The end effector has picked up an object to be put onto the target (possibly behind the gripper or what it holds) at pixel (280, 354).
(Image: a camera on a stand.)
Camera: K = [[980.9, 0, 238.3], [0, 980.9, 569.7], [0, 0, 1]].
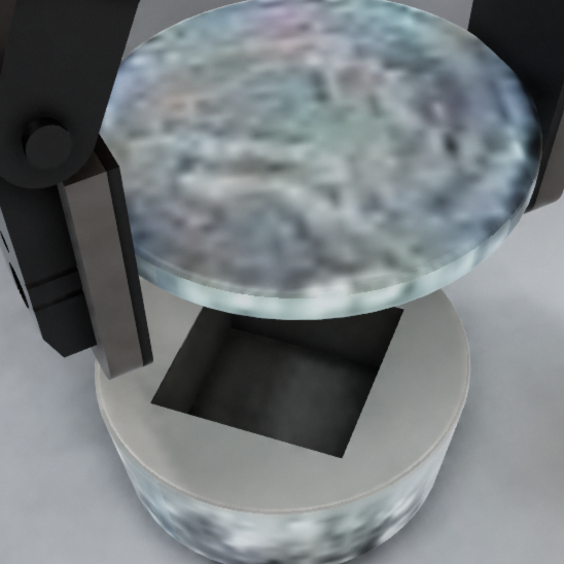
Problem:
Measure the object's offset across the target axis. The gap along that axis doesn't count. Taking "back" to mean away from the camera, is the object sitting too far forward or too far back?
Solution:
too far back
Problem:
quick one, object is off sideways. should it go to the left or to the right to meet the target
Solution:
to the left
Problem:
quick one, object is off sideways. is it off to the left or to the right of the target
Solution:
to the right
